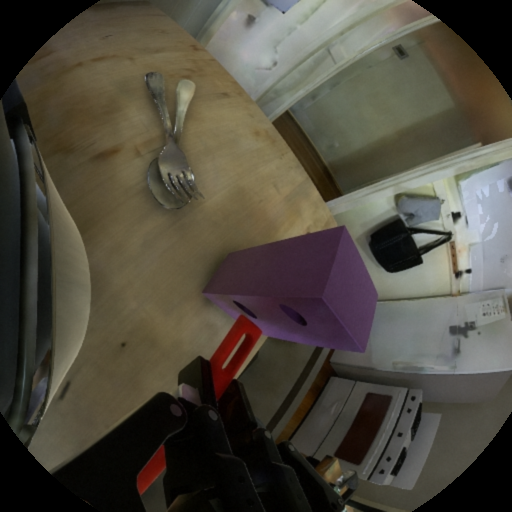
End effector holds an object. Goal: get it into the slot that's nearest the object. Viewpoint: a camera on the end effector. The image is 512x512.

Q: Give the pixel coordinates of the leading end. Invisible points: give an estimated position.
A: x=253, y=322
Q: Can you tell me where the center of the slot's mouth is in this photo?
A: x=245, y=310
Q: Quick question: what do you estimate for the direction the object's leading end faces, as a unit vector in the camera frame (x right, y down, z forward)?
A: [0.52, -0.70, 0.49]
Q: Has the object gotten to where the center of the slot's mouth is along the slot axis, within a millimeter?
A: no
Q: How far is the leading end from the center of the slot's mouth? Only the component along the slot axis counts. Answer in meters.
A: 0.0066 m
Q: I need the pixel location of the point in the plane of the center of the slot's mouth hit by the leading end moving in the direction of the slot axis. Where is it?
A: x=257, y=314
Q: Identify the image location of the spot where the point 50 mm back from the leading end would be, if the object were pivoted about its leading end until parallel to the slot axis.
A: x=214, y=390
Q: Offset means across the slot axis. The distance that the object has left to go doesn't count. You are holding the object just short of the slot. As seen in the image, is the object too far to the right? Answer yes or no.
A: Yes
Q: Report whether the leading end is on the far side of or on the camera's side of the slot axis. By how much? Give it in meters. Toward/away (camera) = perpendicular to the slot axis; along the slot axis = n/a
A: Hard to tell from this view: somewhere between 0.0140 m to the camera's side and 0.0030 m to the camera's side. I'd look again from closer, or from another side.
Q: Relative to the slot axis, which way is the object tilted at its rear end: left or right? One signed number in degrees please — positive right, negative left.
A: -4
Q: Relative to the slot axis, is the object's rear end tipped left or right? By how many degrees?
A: left, 4°
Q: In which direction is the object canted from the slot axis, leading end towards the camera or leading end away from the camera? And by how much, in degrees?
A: 0°
